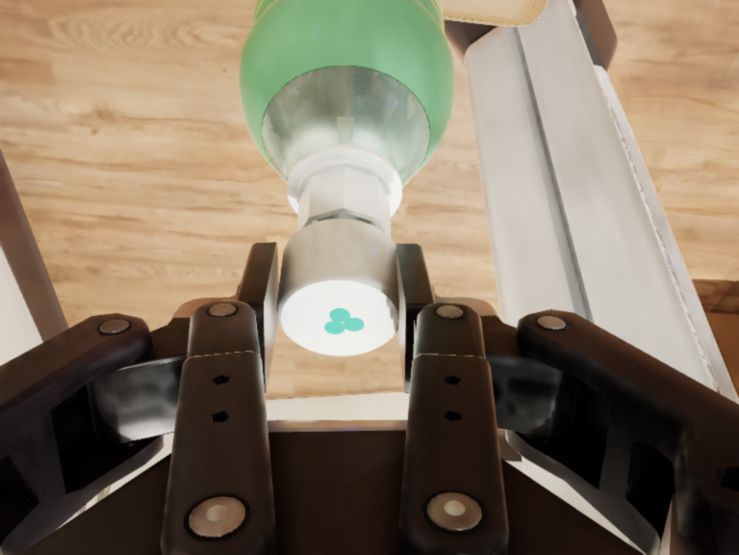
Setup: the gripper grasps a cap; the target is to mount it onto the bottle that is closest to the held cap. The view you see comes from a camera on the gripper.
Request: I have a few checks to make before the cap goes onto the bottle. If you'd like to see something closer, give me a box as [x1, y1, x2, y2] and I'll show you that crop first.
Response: [250, 170, 420, 340]
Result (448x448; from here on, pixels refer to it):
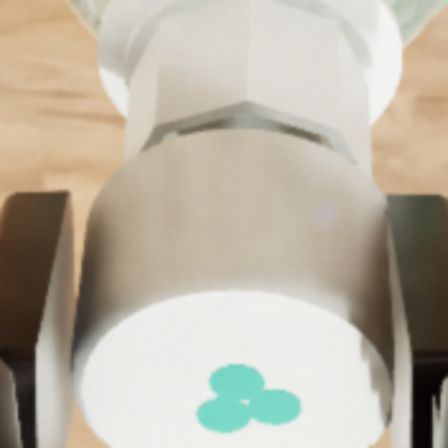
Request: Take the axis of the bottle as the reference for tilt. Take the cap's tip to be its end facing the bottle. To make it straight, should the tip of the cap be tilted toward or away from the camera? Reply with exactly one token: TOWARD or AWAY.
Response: TOWARD
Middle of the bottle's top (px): (247, 191)
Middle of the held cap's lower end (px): (242, 245)
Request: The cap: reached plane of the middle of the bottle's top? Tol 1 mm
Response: No
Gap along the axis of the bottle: 7.2 mm
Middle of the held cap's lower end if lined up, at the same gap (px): (245, 245)
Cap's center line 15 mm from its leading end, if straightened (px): (236, 369)
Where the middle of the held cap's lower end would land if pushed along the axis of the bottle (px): (244, 191)
